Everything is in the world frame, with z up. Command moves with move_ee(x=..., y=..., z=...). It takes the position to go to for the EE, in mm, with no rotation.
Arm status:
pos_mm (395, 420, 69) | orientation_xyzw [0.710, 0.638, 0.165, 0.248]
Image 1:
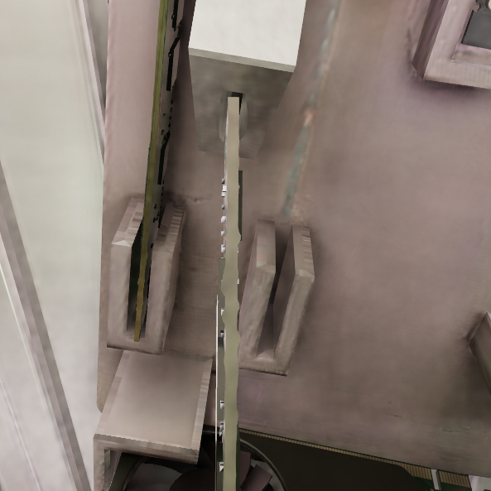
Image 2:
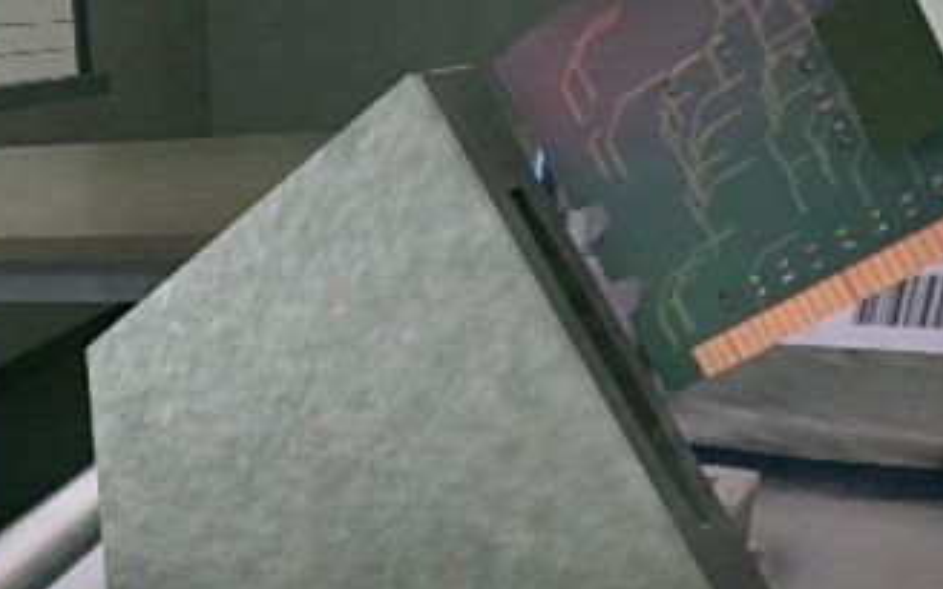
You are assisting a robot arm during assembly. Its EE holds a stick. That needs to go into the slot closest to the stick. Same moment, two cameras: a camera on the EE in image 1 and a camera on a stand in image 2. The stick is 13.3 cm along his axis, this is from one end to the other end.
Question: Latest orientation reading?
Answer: [0.710, 0.638, 0.165, 0.248]
